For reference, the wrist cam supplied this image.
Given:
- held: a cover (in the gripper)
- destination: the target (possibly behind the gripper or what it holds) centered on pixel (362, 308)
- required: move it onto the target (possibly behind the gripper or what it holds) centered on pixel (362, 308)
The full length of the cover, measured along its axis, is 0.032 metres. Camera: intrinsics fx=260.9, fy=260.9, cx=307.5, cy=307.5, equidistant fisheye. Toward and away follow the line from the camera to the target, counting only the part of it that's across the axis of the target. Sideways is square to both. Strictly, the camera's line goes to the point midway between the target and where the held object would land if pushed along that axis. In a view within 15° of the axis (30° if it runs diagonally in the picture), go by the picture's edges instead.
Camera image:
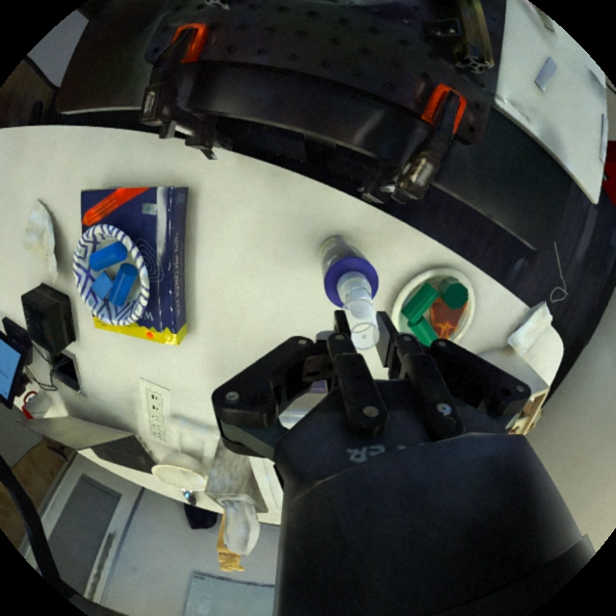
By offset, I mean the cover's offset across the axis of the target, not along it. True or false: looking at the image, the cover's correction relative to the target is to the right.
True

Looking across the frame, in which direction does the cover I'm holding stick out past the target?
To the left.

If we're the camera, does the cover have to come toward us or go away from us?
toward us

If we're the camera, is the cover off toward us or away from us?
away from us

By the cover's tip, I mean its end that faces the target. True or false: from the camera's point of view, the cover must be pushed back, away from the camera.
False

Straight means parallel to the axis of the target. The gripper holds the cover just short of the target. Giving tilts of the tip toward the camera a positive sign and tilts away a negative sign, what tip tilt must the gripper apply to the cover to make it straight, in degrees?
+4°

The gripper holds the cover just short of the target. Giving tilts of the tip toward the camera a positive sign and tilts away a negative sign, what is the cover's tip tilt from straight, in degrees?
-4°

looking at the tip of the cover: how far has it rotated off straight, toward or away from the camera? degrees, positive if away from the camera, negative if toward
+4°
